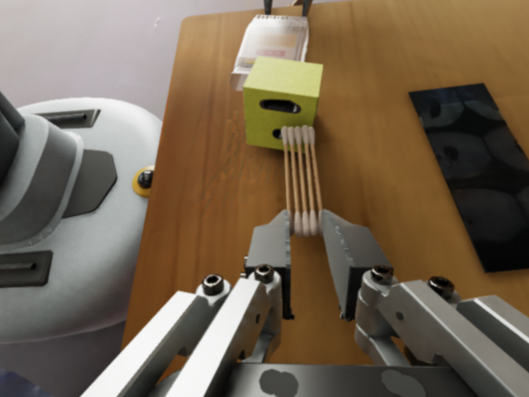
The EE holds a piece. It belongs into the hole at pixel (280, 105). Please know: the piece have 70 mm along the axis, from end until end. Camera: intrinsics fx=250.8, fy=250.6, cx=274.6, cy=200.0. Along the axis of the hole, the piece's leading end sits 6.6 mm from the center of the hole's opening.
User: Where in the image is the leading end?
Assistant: (297, 126)
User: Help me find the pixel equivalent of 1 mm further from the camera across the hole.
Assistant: 1.5
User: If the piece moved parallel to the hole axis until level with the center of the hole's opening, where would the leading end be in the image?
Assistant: (298, 119)
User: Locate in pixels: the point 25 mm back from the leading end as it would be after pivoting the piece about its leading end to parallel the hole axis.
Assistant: (291, 153)
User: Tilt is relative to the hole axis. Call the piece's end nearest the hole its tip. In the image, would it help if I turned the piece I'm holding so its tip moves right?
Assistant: Yes
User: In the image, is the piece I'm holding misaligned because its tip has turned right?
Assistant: No
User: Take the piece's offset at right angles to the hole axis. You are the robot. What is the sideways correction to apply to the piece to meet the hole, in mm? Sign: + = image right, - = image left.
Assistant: -13 mm
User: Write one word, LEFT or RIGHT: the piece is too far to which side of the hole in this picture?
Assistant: RIGHT
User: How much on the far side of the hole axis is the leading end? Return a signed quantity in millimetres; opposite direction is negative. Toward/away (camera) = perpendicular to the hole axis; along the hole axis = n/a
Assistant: 7
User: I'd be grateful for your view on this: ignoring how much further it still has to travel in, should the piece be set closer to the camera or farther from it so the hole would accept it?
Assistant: closer
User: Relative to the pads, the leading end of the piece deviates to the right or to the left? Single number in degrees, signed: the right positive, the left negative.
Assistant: -3
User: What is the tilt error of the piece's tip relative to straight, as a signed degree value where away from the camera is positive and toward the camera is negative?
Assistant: -12°
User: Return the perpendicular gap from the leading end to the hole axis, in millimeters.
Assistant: 15
